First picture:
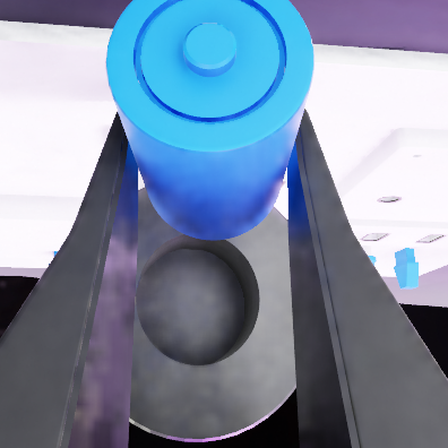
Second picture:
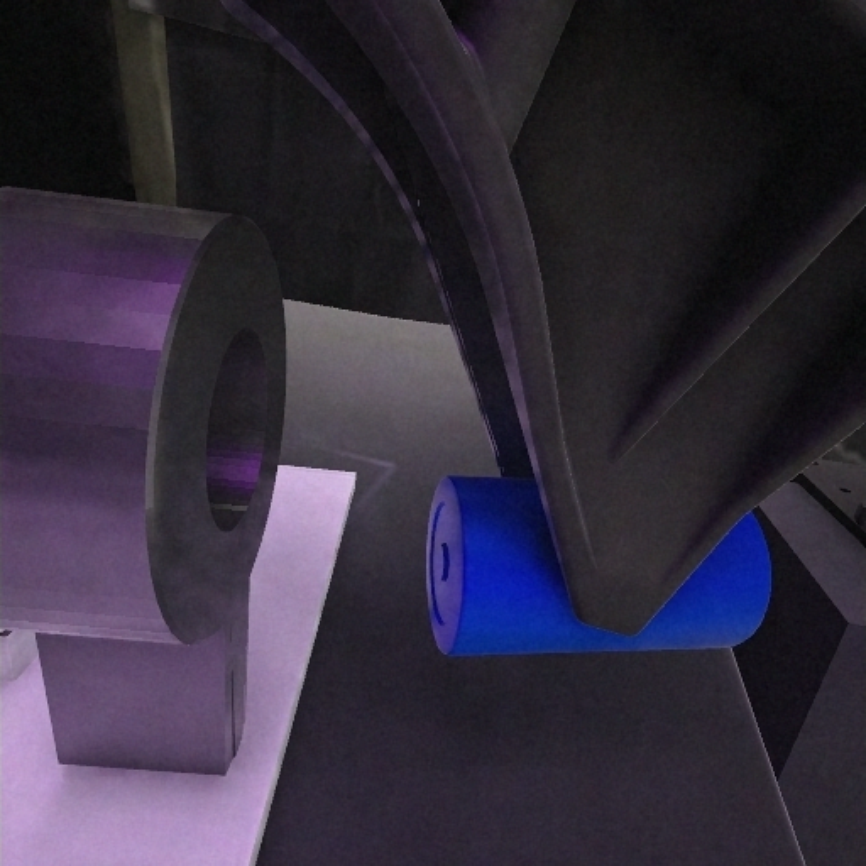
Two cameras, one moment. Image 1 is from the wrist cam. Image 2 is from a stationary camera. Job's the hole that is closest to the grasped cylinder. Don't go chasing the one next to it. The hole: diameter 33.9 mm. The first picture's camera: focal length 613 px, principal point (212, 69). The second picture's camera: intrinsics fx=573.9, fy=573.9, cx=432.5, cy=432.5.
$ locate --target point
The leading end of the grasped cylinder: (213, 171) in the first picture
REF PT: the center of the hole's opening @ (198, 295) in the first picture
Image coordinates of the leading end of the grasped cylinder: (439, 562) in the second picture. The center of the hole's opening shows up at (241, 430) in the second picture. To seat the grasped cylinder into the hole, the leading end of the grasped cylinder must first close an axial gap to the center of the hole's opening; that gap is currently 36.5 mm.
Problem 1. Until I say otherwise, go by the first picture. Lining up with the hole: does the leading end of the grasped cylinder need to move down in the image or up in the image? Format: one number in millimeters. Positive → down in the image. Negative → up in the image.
23.1
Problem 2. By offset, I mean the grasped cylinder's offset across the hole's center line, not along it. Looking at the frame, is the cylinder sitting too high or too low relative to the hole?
Too high
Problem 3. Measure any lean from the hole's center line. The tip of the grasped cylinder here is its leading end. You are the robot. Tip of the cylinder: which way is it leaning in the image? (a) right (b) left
a
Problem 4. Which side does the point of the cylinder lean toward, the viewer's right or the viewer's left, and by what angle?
The viewer's right, 9°
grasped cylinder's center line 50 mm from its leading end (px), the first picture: (210, 75)
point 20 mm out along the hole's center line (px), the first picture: (208, 284)
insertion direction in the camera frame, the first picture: [-0.14, 0.46, 0.87]
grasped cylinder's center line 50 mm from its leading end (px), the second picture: (678, 563)
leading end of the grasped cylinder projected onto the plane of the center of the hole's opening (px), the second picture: (243, 544)
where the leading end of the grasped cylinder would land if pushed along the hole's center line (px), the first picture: (195, 211)
